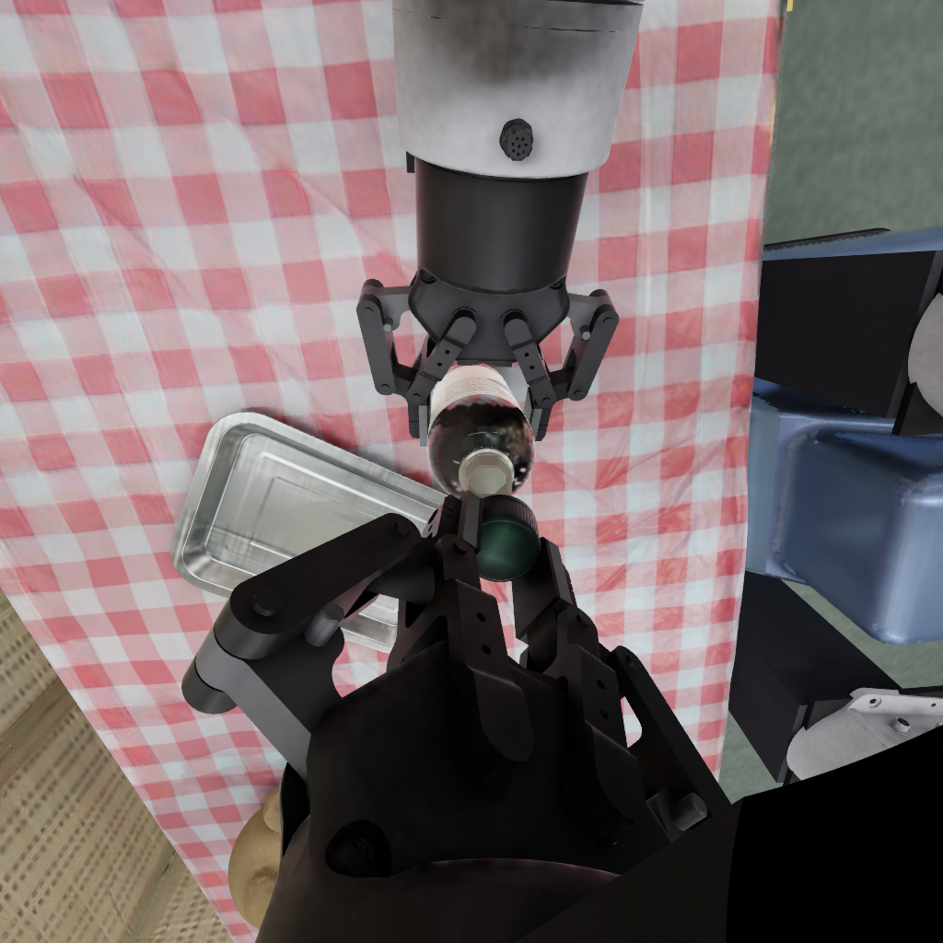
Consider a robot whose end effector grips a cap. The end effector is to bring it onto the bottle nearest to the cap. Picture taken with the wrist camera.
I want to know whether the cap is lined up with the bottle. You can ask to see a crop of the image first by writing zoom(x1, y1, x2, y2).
zoom(400, 400, 580, 580)
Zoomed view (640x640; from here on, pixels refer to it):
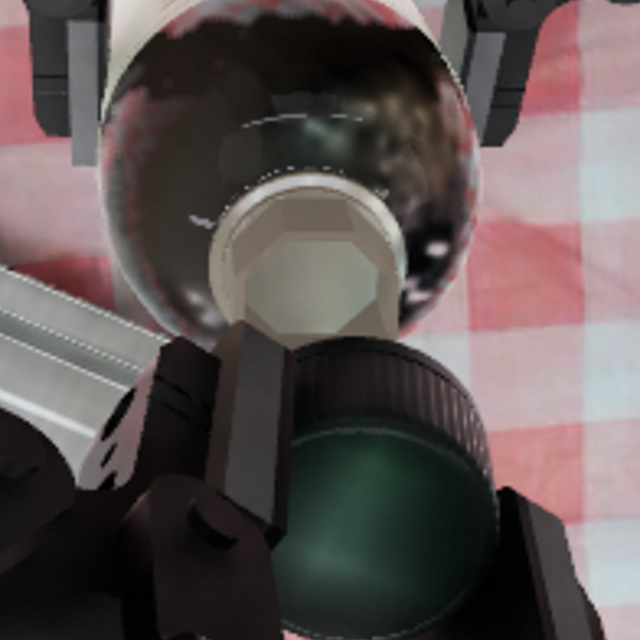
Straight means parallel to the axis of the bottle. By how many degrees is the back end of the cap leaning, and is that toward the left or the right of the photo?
5°, toward the left.
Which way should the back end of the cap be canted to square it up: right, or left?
It should be canted right.
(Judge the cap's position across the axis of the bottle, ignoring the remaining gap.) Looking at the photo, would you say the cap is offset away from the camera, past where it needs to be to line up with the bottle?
No
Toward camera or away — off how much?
1.9 mm toward the camera.
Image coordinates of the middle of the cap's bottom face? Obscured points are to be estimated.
[354, 452]
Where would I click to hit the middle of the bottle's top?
[316, 309]
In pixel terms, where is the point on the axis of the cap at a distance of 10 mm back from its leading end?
[356, 500]
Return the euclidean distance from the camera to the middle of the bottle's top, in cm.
22.9 cm
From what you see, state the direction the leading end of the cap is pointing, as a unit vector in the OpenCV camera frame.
[0.04, -0.41, 0.91]
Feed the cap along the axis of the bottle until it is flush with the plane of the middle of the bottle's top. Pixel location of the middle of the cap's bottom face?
[320, 295]
